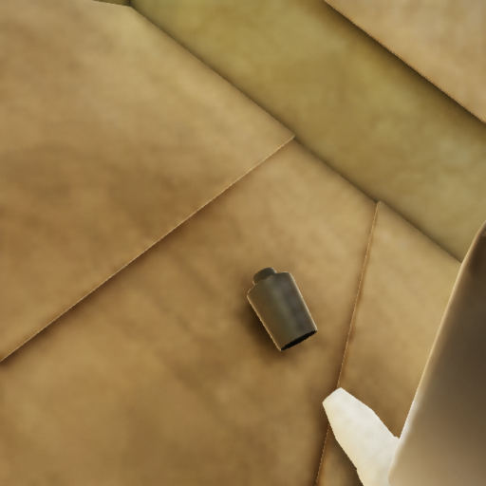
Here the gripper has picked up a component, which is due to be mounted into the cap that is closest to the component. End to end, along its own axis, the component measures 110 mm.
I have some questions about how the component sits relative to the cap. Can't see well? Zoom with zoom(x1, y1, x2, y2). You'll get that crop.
zoom(226, 226, 486, 486)
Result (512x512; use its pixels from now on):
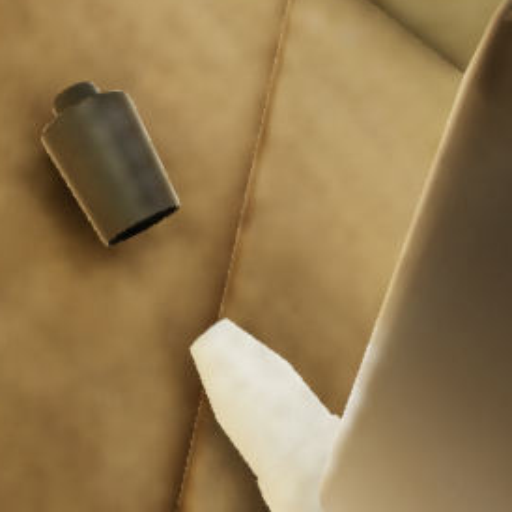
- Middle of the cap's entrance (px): [142, 224]
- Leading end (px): [208, 334]
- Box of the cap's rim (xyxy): [106, 204, 178, 244]
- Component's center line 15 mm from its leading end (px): [276, 422]
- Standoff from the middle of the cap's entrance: 20.0 mm
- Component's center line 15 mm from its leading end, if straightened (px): [261, 430]
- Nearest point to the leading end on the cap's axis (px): [204, 338]

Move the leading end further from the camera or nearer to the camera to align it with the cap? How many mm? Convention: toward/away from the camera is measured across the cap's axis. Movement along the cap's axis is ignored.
Can't tell exactly from this view: probably between 7.0 mm nearer and 5.0 mm further. A closer look or another angle would help.

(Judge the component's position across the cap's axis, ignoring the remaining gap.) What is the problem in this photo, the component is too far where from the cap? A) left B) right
B

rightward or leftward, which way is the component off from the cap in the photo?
rightward

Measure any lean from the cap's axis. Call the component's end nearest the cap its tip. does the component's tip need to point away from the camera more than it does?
no

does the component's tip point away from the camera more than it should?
yes
